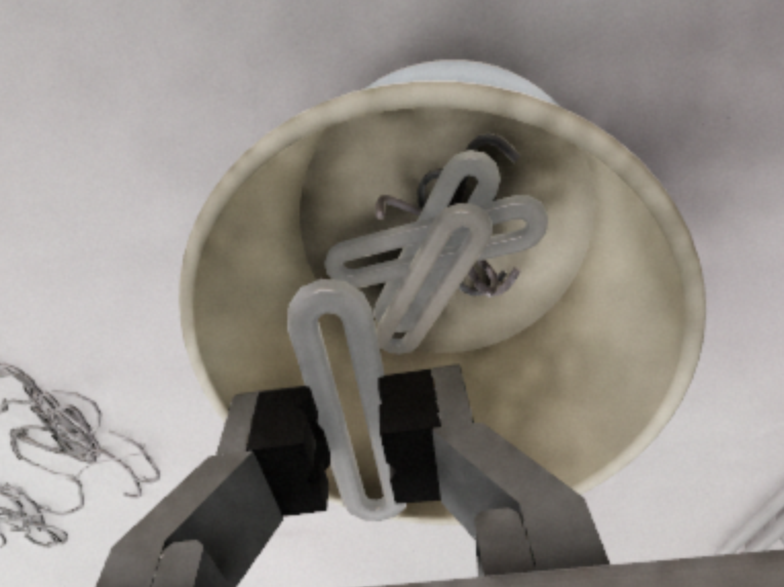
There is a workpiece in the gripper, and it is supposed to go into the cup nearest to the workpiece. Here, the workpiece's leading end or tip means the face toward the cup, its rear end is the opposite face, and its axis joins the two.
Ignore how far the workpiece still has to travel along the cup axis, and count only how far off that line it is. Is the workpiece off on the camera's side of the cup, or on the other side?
the other side
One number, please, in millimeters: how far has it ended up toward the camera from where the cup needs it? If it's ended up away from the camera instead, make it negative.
-9.0 mm
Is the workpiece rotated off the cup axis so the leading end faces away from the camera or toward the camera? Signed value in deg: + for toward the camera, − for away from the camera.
-1
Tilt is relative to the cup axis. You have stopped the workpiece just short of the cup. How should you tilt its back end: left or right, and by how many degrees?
Left, 9°
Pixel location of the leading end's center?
[355, 415]
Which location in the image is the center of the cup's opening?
[419, 371]
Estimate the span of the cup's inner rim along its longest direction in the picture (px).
497
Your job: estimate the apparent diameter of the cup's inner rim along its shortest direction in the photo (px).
409
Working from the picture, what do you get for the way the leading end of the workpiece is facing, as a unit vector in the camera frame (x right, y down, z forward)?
[0.01, -0.66, 0.75]
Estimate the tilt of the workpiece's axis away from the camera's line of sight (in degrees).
42
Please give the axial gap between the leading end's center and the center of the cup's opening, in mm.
5.9
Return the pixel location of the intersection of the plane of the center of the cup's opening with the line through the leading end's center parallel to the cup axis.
[360, 396]
